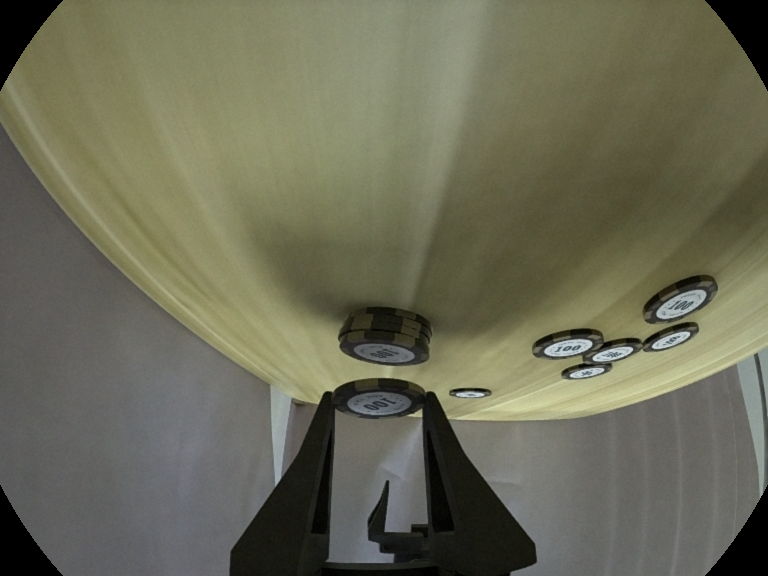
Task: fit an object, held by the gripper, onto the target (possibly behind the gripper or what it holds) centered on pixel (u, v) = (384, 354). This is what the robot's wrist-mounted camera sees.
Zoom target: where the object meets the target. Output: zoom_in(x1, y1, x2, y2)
zoom_in(280, 250, 470, 440)
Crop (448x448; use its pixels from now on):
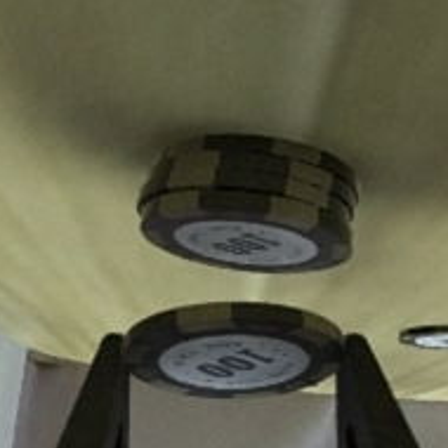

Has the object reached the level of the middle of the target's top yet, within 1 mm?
No
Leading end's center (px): (233, 348)

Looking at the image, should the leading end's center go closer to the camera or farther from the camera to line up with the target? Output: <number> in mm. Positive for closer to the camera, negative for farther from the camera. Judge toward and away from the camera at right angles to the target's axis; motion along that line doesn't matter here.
2
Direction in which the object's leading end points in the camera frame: [-0.02, -0.72, 0.69]

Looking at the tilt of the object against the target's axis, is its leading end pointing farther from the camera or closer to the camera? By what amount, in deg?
15° farther
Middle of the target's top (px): (245, 245)

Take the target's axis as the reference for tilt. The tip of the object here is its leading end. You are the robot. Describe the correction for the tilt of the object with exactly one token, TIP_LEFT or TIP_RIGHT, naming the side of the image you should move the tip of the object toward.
TIP_RIGHT

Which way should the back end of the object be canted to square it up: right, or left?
It should be canted left.
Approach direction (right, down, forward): [0.12, -0.87, 0.49]
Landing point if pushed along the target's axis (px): (246, 248)

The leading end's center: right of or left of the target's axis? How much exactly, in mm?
0 mm
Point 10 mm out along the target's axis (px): (239, 297)
